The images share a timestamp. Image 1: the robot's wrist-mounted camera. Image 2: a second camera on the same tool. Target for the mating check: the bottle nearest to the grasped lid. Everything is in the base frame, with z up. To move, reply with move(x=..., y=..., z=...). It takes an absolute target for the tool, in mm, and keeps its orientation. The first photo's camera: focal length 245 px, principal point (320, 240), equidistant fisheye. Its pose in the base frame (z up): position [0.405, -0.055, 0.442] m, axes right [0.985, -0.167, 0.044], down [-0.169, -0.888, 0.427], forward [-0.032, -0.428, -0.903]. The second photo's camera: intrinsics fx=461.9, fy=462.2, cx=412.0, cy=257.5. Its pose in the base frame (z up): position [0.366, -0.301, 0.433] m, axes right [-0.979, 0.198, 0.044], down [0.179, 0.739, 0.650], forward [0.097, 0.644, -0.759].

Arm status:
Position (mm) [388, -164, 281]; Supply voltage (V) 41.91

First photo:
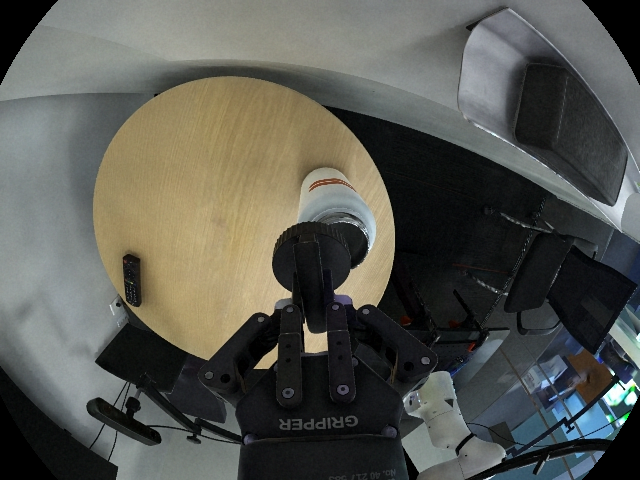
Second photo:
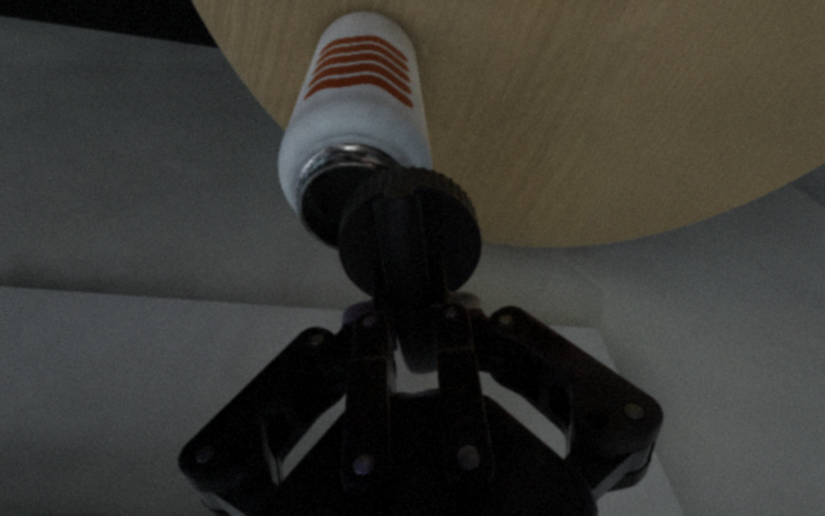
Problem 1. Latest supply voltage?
41.91 V
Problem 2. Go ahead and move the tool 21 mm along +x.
move(x=409, y=-164, z=281)
